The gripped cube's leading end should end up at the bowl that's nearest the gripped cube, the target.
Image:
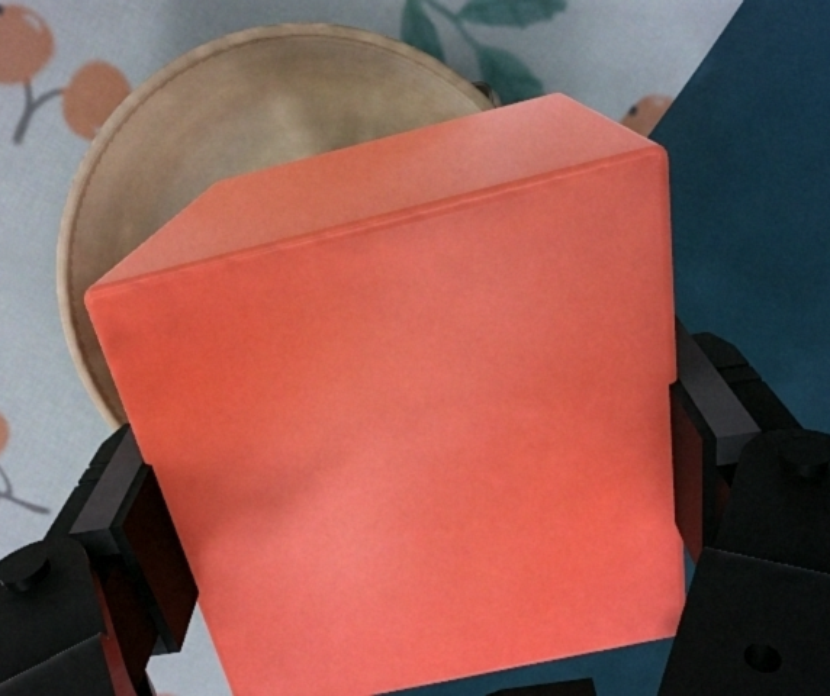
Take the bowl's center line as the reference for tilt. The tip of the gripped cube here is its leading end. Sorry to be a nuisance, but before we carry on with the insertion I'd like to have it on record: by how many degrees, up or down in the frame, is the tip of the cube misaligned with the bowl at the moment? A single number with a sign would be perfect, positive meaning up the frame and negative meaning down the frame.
+10.7°
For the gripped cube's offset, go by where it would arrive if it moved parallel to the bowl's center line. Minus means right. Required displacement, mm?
23.5 mm
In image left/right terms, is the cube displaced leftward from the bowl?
No
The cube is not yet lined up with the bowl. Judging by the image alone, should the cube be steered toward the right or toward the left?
Toward the left
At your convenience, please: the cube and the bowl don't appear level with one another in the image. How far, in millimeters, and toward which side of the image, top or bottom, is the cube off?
Toward the bottom, 0.8 mm
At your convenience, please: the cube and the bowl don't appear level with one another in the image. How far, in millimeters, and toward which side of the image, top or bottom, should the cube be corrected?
Toward the top, 0.8 mm
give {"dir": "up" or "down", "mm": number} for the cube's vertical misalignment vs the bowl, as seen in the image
{"dir": "down", "mm": 0.8}
